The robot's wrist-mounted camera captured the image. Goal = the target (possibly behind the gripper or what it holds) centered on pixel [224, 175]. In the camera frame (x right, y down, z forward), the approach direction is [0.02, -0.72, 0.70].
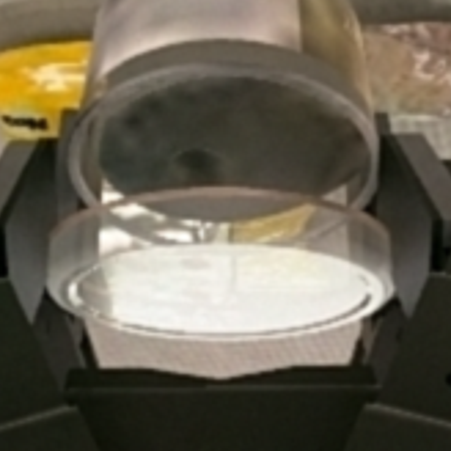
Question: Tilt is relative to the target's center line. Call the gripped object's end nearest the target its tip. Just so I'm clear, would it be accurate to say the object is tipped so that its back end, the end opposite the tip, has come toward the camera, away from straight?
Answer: No
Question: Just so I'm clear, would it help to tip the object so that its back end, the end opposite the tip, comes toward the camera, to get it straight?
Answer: Yes
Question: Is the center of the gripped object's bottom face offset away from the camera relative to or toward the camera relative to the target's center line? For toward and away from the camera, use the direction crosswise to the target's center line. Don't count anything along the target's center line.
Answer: Away
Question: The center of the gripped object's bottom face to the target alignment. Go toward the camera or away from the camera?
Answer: Toward
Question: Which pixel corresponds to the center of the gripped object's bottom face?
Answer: [220, 255]
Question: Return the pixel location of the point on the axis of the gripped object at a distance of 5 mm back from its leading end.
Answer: [220, 282]
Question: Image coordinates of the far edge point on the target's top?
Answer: [223, 258]
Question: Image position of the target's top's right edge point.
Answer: [384, 177]
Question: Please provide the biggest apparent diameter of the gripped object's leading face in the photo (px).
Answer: 352
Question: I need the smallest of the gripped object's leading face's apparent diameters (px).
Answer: 118
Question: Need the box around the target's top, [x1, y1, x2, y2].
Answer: [67, 68, 384, 258]
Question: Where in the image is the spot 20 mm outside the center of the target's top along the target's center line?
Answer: [224, 271]
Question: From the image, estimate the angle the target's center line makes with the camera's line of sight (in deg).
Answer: 54
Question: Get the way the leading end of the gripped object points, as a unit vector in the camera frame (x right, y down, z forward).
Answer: [0.01, -0.85, 0.53]
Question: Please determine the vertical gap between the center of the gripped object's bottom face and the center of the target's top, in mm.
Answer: 13.1
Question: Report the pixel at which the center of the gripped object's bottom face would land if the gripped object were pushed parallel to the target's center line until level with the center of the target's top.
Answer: [221, 195]
